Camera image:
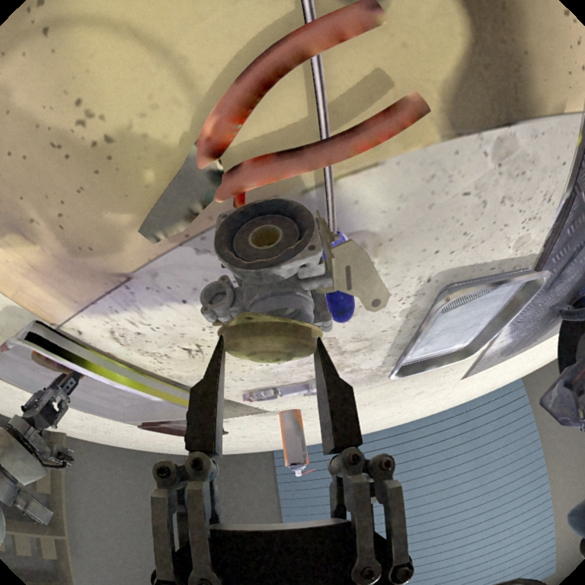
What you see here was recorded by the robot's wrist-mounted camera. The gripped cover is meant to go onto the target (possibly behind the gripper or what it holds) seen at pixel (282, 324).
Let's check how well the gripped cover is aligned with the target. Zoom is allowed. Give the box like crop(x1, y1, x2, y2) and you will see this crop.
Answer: crop(200, 250, 370, 420)
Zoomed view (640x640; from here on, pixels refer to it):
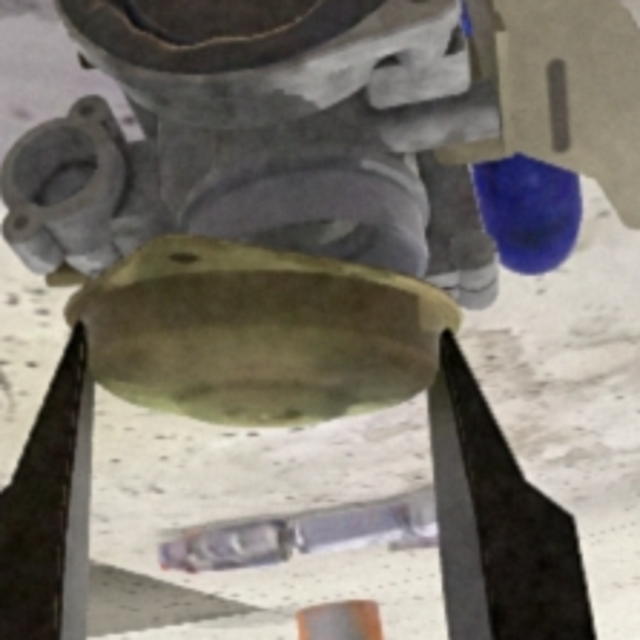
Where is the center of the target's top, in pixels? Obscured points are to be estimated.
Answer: (310, 279)
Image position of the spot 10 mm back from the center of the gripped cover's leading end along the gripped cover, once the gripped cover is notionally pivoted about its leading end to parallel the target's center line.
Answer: (270, 393)
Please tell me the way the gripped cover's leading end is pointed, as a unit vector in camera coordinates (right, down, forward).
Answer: [-0.02, -0.90, 0.44]
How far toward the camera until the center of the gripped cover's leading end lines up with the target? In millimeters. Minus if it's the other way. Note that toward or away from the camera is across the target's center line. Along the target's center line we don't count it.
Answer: -6.6
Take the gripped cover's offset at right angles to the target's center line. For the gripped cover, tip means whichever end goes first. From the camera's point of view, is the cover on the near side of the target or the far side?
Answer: The near side.
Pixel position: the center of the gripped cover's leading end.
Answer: (263, 324)
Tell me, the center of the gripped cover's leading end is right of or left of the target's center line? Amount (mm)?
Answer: 7.1 mm left
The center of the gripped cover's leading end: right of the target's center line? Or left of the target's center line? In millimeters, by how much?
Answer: 7.1 mm left
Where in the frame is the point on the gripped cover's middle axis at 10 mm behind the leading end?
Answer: (263, 398)
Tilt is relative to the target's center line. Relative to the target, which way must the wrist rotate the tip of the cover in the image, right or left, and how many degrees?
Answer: Left, 6 degrees
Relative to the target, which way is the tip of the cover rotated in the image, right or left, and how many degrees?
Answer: Right, 6 degrees
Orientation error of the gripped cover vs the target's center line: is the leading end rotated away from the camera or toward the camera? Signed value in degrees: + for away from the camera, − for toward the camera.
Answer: -10
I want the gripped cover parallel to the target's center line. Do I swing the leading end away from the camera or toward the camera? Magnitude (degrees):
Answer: 10° away
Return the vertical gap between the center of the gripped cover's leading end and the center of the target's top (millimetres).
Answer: 9.5
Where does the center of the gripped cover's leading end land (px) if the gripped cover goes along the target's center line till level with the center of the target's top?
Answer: (257, 262)
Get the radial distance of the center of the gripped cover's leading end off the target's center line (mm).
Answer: 9.7
